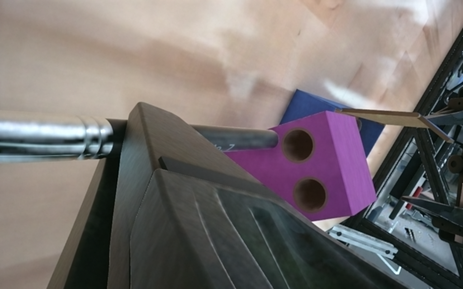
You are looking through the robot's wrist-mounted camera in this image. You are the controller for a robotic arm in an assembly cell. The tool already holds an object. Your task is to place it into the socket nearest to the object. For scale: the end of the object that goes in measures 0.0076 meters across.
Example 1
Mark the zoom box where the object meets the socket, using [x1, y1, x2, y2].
[210, 80, 330, 200]
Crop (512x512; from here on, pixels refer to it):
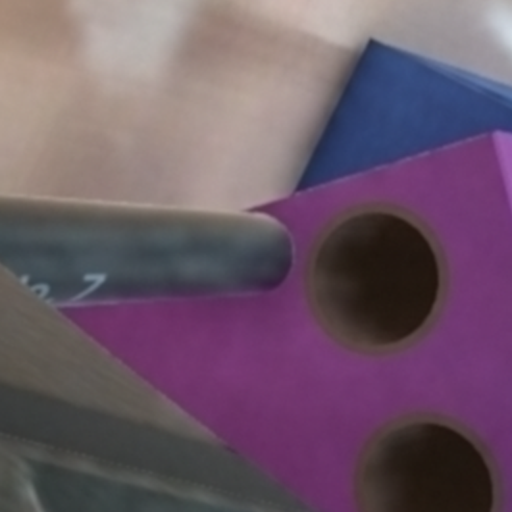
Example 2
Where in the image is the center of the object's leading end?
(265, 254)
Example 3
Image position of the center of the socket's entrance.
(374, 278)
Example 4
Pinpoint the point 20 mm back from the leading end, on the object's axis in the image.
(160, 253)
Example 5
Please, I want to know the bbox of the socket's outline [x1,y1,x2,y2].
[313, 212, 438, 345]
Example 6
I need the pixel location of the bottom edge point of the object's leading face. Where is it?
(266, 292)
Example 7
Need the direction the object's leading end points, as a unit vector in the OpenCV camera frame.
[0.51, -0.01, 0.86]
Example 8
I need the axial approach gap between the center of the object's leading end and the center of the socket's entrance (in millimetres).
17.4
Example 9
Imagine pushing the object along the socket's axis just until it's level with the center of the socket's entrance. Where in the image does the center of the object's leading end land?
(342, 254)
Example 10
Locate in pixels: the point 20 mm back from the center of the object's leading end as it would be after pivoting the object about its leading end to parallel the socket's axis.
(154, 253)
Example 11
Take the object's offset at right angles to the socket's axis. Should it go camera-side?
Yes.
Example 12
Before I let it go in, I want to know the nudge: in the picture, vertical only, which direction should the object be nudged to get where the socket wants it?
Down
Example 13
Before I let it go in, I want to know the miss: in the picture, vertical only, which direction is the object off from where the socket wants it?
Up
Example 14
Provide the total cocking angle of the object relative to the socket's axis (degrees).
2
